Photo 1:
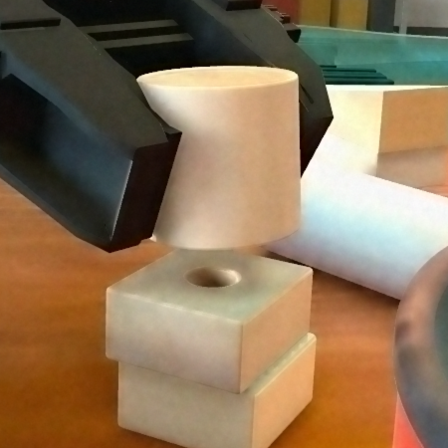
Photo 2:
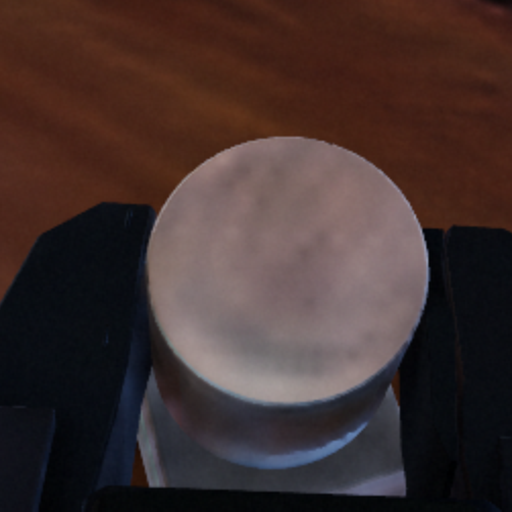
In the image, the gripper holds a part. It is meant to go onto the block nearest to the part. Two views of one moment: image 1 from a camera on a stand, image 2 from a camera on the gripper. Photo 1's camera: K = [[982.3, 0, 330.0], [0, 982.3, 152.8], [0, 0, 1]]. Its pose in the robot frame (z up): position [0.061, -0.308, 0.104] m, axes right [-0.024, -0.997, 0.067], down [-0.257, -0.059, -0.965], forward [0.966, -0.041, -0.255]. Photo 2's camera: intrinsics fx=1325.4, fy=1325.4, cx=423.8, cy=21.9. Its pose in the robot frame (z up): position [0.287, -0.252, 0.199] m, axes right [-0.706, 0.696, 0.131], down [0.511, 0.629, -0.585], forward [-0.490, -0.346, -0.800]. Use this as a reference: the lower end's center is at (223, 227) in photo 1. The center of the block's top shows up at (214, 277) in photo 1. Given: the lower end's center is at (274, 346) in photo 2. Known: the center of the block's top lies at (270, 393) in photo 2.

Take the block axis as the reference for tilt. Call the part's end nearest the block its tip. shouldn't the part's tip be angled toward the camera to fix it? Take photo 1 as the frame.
no
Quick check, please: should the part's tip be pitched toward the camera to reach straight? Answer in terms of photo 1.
No
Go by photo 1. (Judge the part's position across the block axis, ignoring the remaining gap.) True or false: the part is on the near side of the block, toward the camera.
True
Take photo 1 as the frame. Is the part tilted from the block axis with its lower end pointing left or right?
Right
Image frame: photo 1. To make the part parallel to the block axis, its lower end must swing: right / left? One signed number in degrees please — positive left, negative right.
4.4
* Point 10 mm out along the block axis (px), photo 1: (216, 228)
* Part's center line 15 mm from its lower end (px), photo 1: (220, 151)
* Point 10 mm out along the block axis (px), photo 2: (273, 364)
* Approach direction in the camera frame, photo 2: [-0.13, 0.59, 0.80]
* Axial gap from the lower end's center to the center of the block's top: 10.8 mm
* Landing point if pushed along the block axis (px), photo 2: (271, 378)
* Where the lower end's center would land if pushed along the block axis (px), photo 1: (221, 280)
